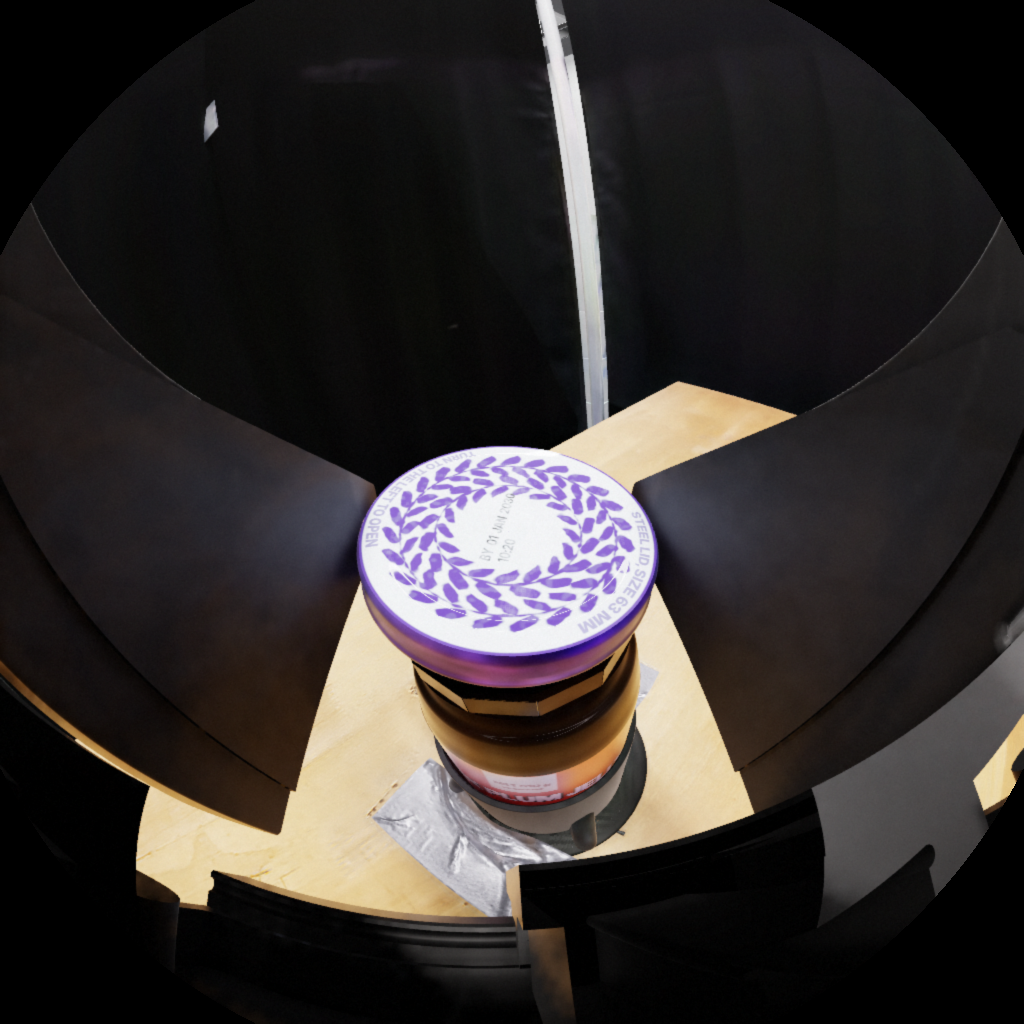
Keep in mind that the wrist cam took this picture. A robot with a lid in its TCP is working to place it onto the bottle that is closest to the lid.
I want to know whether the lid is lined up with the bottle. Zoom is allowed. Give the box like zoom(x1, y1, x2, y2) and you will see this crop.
zoom(340, 390, 750, 800)
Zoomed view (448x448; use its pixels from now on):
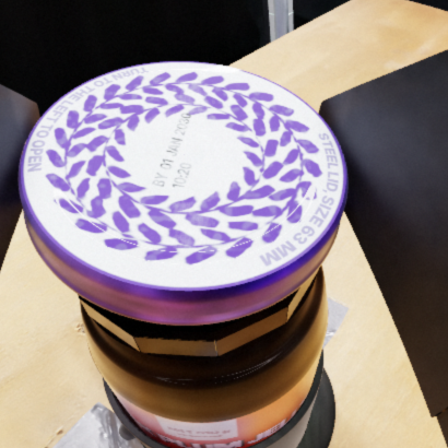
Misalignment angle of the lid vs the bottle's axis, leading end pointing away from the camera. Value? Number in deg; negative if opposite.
5
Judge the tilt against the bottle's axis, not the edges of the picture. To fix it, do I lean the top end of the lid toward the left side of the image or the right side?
Left side
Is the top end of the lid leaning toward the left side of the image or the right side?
Right side
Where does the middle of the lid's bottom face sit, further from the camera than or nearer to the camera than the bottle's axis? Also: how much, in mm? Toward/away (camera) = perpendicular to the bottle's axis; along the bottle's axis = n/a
0.0 mm
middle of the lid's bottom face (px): [182, 178]
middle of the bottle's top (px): [190, 226]
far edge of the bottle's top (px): [177, 148]
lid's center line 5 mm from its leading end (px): [183, 161]
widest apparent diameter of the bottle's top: 255 px
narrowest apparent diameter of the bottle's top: 192 px
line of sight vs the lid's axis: 44°
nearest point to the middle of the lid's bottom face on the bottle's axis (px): [182, 178]
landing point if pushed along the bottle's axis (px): [191, 226]
